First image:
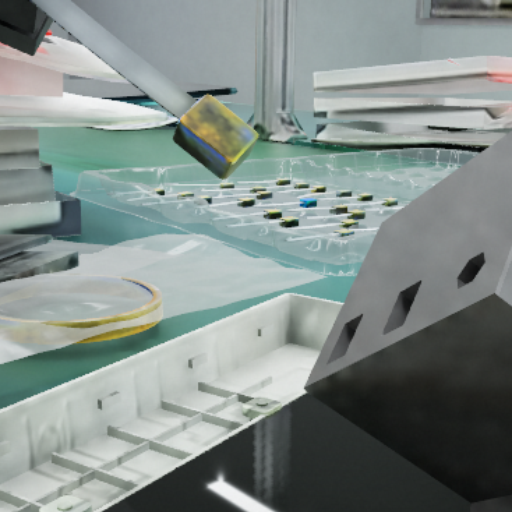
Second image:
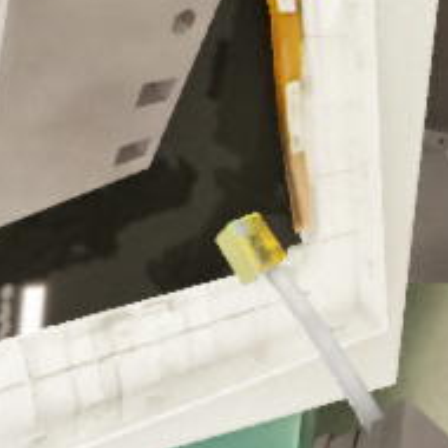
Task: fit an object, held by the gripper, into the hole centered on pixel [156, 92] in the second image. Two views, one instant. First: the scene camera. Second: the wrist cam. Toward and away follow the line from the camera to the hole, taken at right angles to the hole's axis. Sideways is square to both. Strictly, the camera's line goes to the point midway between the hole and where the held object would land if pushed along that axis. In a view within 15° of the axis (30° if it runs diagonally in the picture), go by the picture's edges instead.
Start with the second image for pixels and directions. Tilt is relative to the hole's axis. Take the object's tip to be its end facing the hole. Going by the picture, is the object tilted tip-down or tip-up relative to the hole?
tip-up
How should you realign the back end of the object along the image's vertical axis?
Tilt it up
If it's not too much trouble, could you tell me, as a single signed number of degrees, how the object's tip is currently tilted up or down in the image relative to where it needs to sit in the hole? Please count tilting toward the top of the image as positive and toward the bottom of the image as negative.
+14°
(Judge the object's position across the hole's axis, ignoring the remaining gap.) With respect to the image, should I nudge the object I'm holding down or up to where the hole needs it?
up
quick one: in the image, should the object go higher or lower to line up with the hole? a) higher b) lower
a
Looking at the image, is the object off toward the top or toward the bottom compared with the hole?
It's off toward the bottom of the image.
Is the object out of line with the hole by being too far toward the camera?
Yes
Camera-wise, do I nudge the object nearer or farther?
farther
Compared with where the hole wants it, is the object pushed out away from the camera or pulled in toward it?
Pulled in
